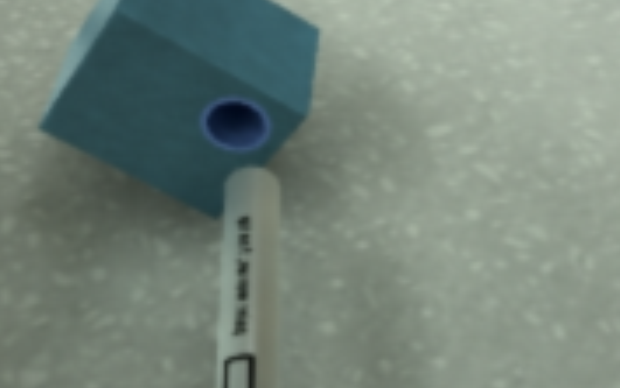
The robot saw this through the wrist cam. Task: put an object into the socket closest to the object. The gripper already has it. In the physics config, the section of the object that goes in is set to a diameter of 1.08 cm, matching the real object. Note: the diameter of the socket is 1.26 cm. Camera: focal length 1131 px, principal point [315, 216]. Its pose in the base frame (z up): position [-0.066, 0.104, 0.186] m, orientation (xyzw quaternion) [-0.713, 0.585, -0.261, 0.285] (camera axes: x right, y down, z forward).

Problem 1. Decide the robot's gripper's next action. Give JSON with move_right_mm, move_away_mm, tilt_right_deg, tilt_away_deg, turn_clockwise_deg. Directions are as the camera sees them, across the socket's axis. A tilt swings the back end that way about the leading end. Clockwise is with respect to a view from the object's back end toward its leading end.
{"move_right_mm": -5.6, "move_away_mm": 3.4, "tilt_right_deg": -6, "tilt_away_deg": 1, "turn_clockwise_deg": 0}
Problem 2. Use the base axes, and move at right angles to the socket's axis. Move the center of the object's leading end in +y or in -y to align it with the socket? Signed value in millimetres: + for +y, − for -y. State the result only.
6.0
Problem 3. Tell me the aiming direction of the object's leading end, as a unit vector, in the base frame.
[0.98, 0.20, 0.00]
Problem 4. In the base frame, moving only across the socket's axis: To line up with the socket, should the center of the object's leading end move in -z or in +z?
-z
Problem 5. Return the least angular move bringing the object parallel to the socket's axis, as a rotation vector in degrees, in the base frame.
[0, 0, -6]
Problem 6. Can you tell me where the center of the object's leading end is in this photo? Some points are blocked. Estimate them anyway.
[252, 183]
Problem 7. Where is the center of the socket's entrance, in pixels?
[235, 125]
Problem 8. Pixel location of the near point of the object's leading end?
[256, 163]
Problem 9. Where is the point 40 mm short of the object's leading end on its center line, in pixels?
[249, 338]
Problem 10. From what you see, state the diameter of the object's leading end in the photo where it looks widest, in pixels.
54 px
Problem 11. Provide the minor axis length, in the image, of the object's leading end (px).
39 px
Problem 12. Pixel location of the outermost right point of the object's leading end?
[279, 186]
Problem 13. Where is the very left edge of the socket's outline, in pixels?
[206, 119]
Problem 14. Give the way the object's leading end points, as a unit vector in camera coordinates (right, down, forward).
[-0.03, -0.70, 0.71]
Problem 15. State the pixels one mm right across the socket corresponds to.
4.7
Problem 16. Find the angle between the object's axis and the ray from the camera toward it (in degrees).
43 deg
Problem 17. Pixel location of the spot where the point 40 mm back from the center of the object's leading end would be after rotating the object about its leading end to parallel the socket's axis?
[225, 337]
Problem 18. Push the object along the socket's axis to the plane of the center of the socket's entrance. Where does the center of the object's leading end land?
[263, 118]
